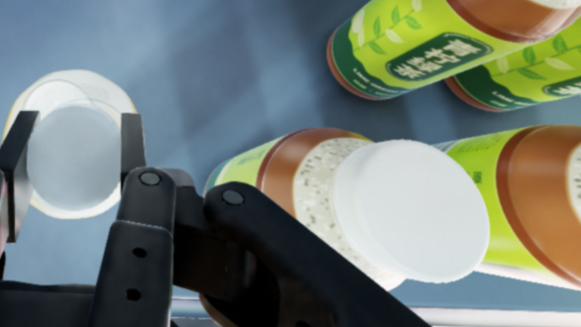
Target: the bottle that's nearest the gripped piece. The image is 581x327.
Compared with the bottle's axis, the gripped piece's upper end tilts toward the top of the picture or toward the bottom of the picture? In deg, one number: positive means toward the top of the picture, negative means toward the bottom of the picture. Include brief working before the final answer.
Bottom at [78, 150]
10 mm back along its center line: [76, 155]
If it were straight, that would be at [75, 147]
The difference has a component of 7.7 px toward the bottom of the picture
At about 3.53 px/mm, that's 7.7 / 3.53 = 2.2 mm
Its upper end leans asin(2.2 / 10) = 13° that way, so its bottom points toward the top of the picture
Answer: -13
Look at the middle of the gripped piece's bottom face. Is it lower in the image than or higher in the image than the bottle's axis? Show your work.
Bottom at [78, 150], bottle at [56, 114]
Gap along the axis ≈ 6.2 mm
Pushed straight on, it lands at [80, 152]
Its miss has a component of 37.9 px toward the bottom of the picture
Scale that way ≈ 3.09 px/mm
Offset = 37.9 / 3.09 = 12.3 mm
Answer: Lower
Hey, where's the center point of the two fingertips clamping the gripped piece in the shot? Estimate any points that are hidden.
[80, 139]
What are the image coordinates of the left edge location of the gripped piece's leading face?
[32, 151]
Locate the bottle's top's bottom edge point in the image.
[54, 153]
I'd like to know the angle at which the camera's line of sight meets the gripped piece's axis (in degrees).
9
